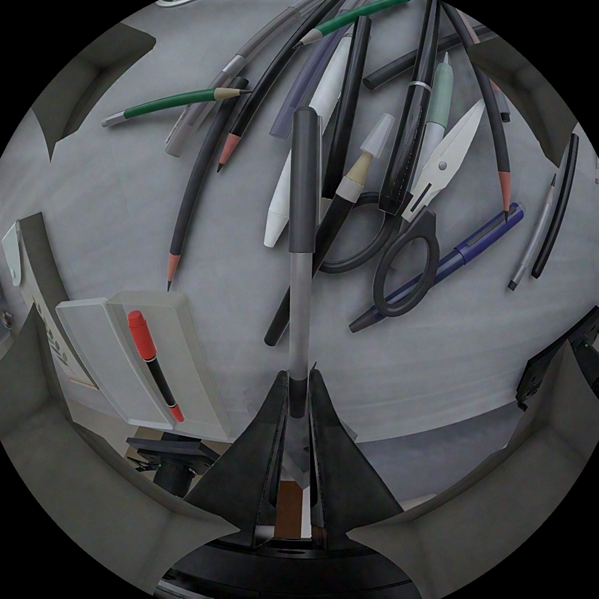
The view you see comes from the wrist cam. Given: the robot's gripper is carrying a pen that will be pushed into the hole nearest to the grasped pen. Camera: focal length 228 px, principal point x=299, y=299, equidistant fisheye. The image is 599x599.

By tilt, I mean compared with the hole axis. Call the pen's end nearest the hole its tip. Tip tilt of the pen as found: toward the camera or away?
As found, the tip is tilted 15° toward the camera.
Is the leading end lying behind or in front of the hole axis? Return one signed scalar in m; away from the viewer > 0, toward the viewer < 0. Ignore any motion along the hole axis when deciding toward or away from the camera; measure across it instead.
0.008
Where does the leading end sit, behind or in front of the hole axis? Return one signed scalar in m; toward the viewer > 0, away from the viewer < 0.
-0.008
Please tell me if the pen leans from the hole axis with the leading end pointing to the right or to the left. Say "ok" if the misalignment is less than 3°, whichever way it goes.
ok
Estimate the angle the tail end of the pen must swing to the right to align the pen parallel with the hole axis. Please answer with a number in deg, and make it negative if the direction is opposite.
-1
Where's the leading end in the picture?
x=297, y=413
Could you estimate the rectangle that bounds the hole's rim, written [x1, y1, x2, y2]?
[301, 435, 321, 452]
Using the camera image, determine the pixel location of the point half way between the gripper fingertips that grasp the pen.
x=298, y=377
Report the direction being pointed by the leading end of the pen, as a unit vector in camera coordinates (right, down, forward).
[-0.02, 0.97, 0.25]
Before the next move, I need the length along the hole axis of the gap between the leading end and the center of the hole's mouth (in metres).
0.021
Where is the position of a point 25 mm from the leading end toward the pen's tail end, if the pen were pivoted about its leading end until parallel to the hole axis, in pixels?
x=296, y=382
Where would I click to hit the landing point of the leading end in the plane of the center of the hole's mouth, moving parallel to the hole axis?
x=297, y=431
